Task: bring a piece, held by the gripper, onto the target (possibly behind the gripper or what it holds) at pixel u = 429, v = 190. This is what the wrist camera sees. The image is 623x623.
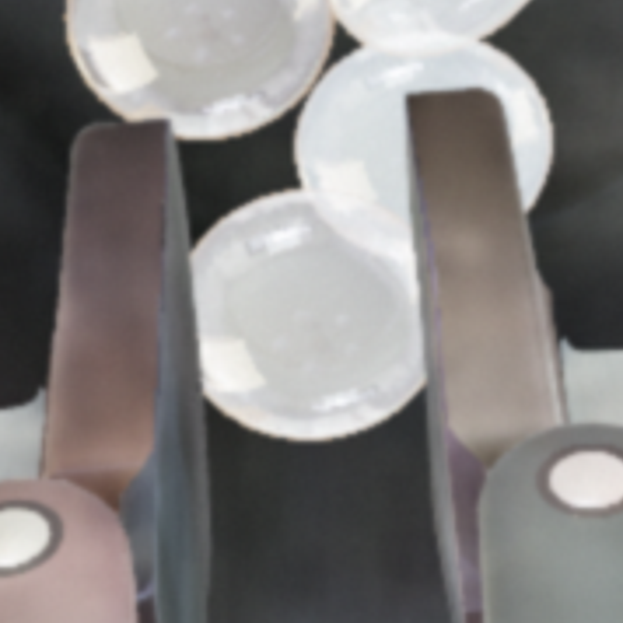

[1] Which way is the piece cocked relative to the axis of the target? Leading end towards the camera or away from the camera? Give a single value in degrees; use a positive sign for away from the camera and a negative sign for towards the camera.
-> 7
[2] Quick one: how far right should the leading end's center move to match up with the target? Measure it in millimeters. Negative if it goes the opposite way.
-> 9.2
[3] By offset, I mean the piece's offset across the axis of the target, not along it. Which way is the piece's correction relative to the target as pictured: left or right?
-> Right
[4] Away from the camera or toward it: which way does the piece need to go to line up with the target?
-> toward
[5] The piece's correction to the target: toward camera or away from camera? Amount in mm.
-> Toward camera, 3.2 mm.
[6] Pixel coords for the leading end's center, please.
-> [310, 290]
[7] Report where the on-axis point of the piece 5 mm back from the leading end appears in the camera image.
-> [312, 327]
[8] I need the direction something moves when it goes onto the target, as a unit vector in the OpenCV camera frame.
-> [-0.07, -0.53, 0.84]
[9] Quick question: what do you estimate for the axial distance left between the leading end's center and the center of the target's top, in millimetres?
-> 6.5
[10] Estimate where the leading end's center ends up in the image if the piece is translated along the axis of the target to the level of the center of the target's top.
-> [307, 236]
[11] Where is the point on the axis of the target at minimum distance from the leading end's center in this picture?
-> [436, 243]
